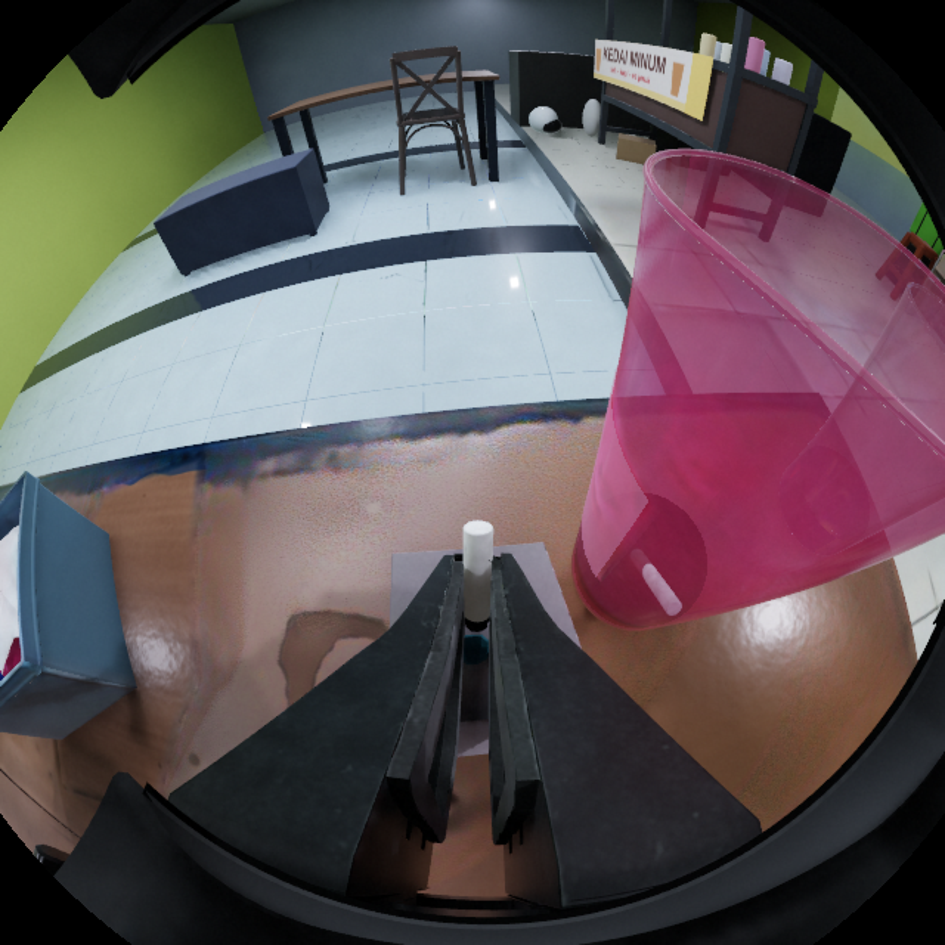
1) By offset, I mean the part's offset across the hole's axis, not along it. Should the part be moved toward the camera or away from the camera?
toward the camera
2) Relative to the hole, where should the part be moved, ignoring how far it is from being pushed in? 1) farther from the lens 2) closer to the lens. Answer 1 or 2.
2
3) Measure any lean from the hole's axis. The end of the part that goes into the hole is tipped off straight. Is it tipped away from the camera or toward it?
toward
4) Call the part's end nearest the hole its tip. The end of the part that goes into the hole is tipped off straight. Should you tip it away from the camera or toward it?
away
